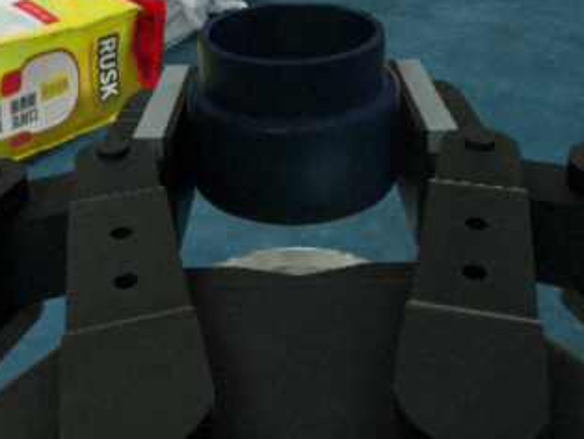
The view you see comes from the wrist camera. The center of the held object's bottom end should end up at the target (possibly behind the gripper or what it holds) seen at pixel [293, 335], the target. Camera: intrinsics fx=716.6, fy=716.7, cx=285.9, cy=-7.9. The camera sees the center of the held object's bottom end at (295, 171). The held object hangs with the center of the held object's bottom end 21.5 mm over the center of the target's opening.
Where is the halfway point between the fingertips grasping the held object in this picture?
(294, 113)

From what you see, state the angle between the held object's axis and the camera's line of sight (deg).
60°

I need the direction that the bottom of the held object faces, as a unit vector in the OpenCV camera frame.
[0.03, 0.96, 0.28]

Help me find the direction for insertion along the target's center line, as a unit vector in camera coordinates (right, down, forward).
[0.03, 0.96, 0.26]

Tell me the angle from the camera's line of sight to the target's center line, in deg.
49°

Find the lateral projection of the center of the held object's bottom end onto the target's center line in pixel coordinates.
(290, 232)

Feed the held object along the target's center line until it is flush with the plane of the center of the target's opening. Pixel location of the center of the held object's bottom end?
(298, 262)

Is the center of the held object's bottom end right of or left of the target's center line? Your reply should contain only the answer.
right

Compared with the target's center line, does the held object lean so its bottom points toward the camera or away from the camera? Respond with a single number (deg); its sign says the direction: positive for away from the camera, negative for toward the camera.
1

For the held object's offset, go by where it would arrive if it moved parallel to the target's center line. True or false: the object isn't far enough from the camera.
False

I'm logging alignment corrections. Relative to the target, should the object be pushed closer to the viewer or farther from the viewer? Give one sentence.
It should be pushed closer to the viewer.

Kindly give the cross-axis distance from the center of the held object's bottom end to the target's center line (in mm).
21.2 mm
